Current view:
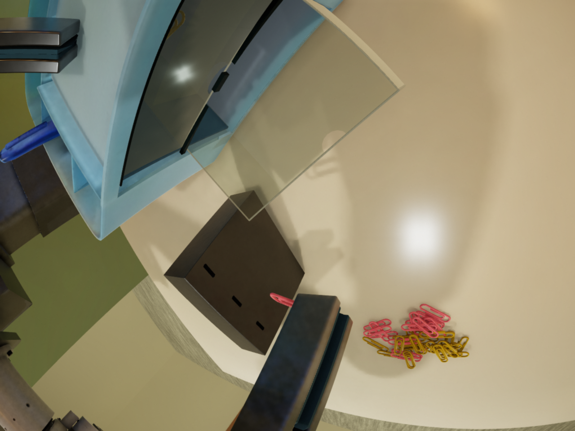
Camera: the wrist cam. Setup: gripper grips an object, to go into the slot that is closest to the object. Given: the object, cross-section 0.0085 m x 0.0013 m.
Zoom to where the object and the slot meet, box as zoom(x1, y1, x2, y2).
zoom(190, 240, 310, 360)
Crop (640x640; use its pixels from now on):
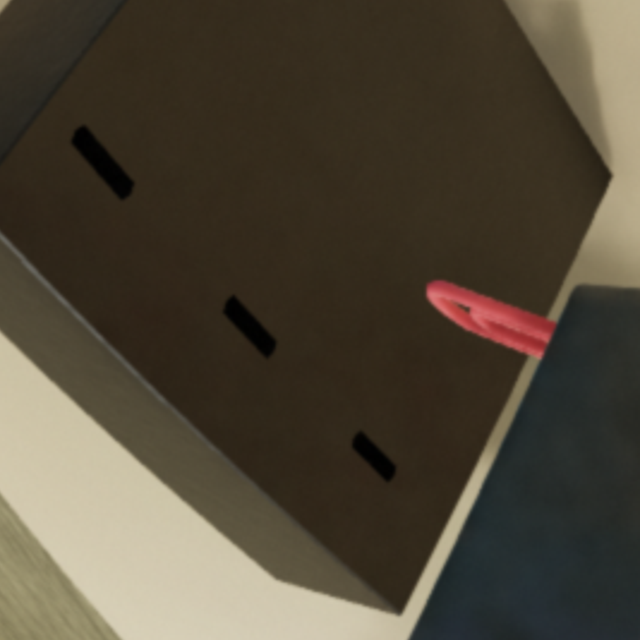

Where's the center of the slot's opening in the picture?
[250, 327]

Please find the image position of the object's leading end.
[433, 297]

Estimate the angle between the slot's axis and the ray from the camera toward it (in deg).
44°

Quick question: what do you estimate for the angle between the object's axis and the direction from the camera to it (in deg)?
46°

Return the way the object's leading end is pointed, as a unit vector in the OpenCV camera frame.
[-0.71, -0.05, 0.70]

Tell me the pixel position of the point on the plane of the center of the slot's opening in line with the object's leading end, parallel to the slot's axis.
[264, 278]

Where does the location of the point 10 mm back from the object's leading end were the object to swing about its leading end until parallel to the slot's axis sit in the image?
[514, 305]

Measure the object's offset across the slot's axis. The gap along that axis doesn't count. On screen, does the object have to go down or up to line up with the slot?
Down

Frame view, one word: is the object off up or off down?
up

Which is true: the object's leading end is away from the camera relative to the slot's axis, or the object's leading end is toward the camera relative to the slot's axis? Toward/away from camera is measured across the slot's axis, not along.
Away

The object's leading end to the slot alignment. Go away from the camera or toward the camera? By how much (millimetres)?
Toward, 1 mm

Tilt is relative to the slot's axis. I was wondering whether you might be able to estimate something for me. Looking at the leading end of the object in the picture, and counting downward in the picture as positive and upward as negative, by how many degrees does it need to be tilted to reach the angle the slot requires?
+12°

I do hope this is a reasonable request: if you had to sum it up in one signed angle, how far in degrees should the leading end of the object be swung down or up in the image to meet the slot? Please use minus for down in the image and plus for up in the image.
-12°

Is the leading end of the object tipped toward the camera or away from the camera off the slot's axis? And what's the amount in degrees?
Away, 6°

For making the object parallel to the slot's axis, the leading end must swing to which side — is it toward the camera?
Yes

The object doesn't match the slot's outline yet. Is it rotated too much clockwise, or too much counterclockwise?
It's rotated too much counterclockwise.

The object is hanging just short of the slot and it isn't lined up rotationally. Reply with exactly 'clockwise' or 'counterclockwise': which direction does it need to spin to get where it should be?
clockwise
